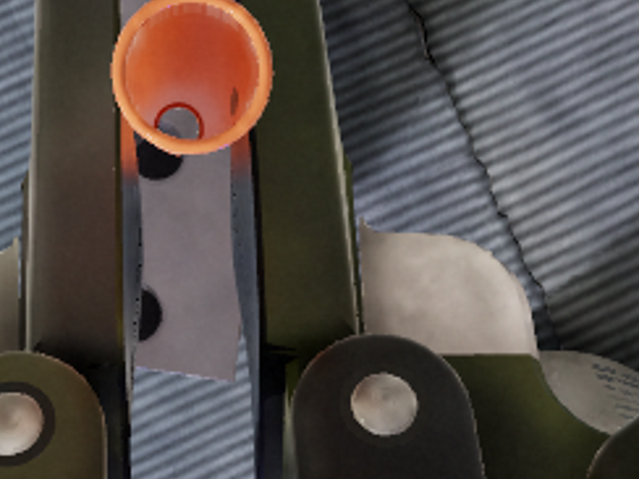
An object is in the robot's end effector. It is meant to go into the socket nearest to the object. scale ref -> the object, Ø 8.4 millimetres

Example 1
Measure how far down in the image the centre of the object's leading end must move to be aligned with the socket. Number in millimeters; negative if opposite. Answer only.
2.7
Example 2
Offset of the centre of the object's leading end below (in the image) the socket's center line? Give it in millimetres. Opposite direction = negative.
-2.7
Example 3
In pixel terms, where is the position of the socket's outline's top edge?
(156, 120)
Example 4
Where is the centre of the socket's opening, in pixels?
(156, 150)
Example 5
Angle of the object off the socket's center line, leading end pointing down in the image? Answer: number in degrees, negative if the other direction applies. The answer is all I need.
-6.0
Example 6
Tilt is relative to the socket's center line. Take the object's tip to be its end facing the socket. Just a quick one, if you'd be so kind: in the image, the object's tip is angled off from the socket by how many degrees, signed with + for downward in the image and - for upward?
-6.0°
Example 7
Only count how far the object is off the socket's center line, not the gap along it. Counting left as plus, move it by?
3.7 mm
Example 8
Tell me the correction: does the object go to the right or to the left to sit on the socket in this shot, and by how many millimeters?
To the left, 3.7 millimeters
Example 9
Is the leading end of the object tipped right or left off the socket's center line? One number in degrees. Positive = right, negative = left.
0.4
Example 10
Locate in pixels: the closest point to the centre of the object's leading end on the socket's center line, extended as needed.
(156, 145)
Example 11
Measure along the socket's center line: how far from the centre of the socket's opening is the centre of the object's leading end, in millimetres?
Can't tell exactly from nearly end-on: about 0 to 32 mm. A side view would help.
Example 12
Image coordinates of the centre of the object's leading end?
(178, 128)
